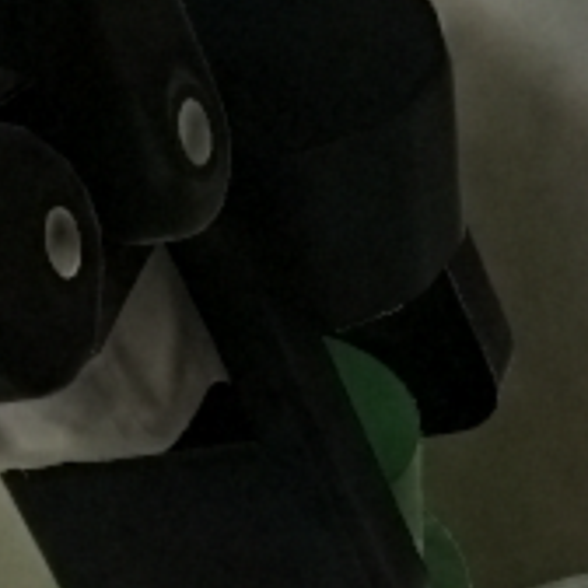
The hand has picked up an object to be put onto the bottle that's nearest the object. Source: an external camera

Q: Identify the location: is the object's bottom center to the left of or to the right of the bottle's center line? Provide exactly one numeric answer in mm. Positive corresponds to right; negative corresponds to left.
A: 1.2
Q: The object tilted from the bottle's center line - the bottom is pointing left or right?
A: right
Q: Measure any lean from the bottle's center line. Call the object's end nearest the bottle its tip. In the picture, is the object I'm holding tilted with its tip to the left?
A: No
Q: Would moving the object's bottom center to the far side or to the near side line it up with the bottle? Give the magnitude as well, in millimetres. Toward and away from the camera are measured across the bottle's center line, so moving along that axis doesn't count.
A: near side, 1.3 mm
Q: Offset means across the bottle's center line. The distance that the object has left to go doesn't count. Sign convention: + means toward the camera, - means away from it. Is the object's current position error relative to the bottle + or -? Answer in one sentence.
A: The error is -.
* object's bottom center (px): [288, 236]
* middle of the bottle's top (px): [267, 422]
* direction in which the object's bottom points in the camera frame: [-0.01, 0.78, 0.62]
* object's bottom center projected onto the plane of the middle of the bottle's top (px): [285, 410]
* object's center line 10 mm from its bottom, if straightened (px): [290, 111]
